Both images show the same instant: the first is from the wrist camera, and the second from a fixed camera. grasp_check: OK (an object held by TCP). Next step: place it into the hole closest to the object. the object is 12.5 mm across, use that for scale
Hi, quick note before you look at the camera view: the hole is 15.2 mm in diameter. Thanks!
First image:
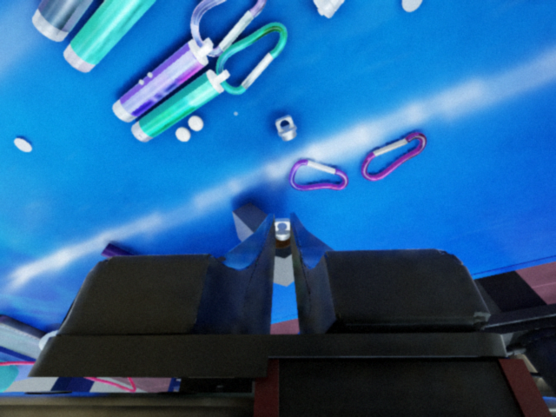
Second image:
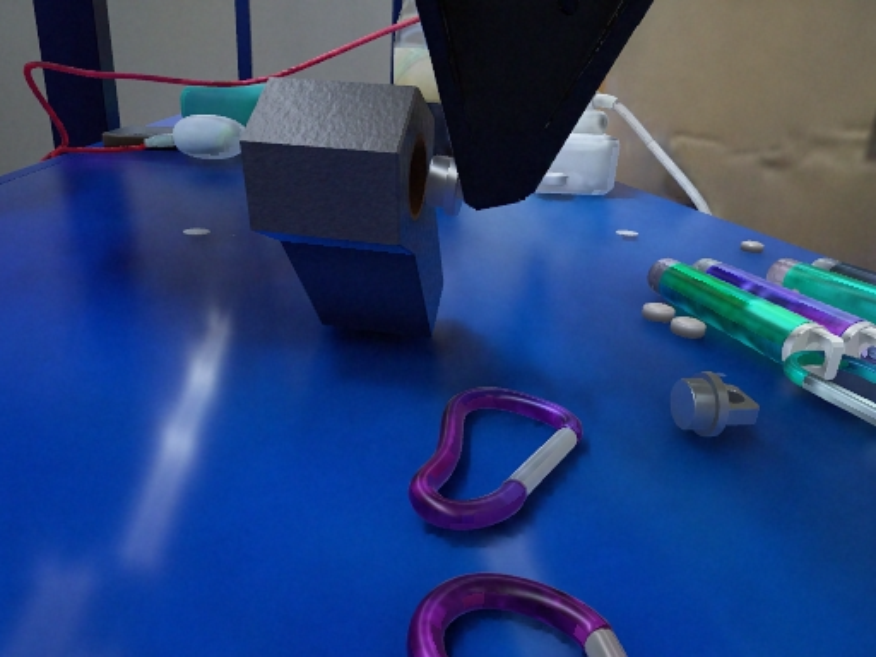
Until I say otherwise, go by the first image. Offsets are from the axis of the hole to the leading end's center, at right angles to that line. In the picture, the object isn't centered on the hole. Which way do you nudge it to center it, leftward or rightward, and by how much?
Leftward, 1.7 mm
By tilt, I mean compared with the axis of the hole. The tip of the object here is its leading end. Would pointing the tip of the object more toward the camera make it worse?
Yes
